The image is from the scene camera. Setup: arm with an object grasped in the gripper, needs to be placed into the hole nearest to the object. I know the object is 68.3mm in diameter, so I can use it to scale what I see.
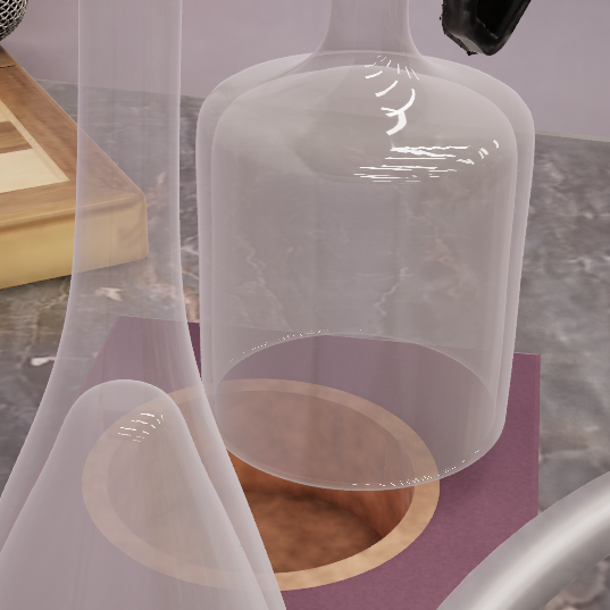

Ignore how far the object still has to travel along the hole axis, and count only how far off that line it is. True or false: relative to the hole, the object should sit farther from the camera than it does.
False
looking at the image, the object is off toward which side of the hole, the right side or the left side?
the right side
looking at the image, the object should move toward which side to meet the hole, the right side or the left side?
the left side
